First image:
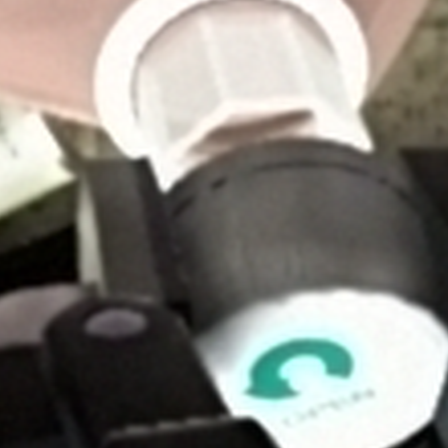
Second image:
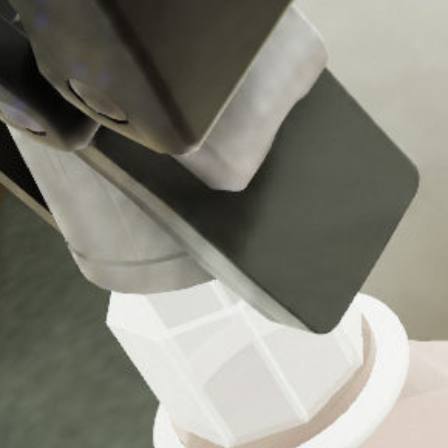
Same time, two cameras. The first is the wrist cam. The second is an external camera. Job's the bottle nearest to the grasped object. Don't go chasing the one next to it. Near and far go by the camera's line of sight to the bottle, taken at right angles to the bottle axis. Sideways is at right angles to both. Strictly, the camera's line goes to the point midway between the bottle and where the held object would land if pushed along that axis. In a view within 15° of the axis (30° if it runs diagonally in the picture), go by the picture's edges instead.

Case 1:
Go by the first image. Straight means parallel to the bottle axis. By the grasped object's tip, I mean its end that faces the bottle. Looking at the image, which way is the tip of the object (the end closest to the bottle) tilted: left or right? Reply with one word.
right
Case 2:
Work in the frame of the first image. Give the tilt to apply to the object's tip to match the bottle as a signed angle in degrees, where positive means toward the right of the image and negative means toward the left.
-4°
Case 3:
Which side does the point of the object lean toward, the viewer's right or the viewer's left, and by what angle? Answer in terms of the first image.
The viewer's right, 4°
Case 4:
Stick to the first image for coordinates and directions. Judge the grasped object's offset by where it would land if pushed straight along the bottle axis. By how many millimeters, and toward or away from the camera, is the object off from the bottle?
4.7 mm away from the camera.
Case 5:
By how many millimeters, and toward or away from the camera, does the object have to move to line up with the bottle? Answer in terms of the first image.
4.7 mm toward the camera.
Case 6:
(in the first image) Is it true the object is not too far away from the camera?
No
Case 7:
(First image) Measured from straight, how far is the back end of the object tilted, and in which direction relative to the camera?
4°, away from the camera
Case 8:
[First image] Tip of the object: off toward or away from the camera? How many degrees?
Toward, 4°
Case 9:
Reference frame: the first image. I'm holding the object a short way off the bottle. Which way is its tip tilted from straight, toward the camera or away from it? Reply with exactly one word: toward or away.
toward
